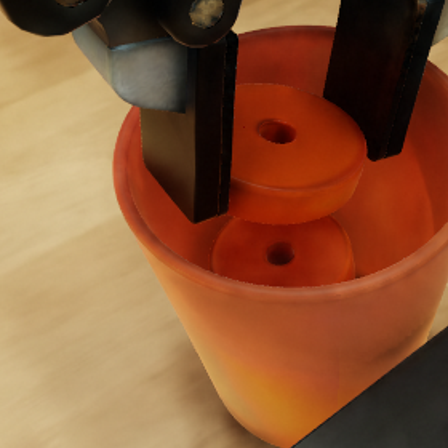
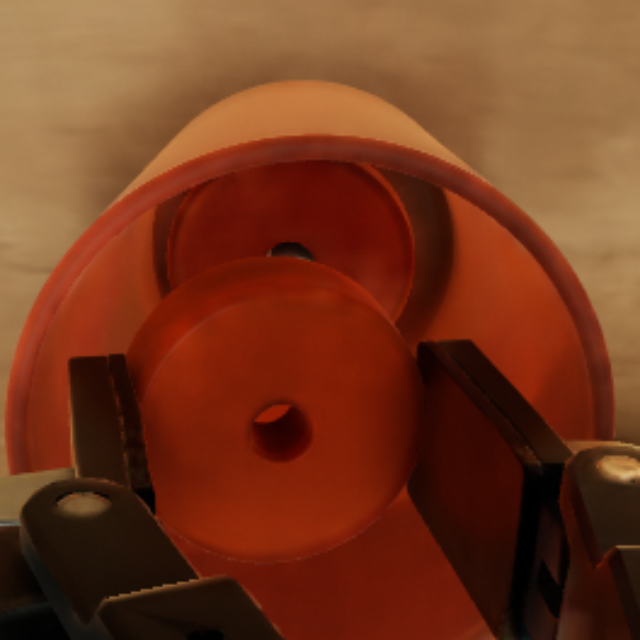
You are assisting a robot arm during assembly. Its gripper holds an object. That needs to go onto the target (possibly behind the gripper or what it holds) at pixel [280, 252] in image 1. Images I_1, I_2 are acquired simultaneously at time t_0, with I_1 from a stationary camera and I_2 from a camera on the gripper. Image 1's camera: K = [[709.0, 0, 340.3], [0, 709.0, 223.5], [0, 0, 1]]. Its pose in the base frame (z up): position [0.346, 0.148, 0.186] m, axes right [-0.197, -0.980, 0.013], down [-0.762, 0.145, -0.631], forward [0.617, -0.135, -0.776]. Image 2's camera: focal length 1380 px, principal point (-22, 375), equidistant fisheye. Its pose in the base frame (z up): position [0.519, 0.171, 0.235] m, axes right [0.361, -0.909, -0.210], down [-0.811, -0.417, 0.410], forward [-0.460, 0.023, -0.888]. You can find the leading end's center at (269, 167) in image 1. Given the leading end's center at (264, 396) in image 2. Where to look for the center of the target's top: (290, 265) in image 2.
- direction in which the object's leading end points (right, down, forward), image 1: [-0.17, 0.73, 0.66]

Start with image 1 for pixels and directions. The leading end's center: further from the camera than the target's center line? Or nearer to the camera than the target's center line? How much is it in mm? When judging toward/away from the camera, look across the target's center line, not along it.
5.2 mm nearer

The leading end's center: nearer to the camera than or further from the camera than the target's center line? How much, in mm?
5.2 mm nearer
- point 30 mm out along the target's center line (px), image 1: (273, 172)
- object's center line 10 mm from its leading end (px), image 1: (274, 129)
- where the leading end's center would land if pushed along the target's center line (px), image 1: (279, 269)
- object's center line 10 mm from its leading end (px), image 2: (280, 429)

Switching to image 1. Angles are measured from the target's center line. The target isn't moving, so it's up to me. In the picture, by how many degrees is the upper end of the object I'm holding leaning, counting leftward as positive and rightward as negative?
-10°

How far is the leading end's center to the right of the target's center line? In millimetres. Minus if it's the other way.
-0.6

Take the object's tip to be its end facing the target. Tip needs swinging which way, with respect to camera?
Away from the camera.

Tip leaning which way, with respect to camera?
Toward the camera.
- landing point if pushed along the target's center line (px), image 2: (269, 291)

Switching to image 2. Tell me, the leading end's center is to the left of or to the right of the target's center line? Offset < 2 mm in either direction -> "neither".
left

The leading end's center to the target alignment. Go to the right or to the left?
right
